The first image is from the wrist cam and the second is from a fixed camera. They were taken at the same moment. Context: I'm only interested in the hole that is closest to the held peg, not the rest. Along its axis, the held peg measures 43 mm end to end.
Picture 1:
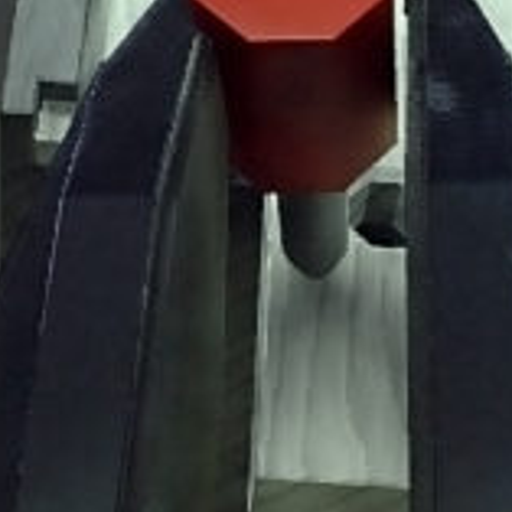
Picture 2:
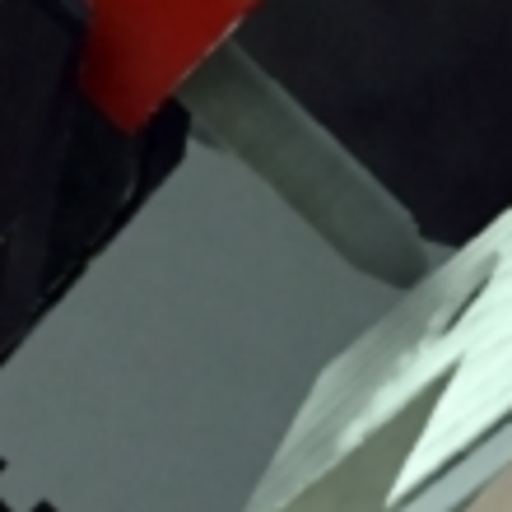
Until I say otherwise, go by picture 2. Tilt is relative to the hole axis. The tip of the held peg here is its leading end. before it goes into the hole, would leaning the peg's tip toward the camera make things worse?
yes
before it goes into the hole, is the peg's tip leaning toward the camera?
yes
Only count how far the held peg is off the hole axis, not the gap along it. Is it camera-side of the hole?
No.
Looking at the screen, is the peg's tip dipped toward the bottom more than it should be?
Yes
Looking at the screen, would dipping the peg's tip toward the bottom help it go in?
No
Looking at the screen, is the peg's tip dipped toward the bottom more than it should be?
Yes
